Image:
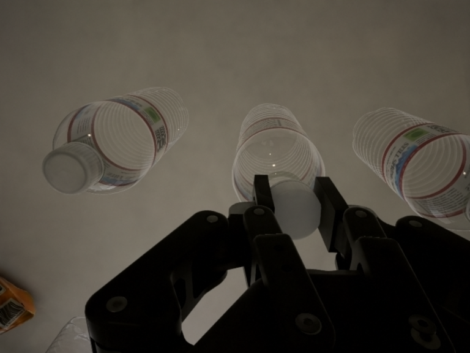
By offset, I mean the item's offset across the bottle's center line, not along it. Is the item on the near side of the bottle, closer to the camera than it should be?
Yes
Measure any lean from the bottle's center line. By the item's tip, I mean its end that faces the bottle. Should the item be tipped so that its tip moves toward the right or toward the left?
Its tip should move toward the right.
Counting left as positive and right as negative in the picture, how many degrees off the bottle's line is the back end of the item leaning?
-4°
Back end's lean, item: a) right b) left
a
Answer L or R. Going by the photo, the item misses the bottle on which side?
R
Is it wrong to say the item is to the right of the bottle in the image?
No
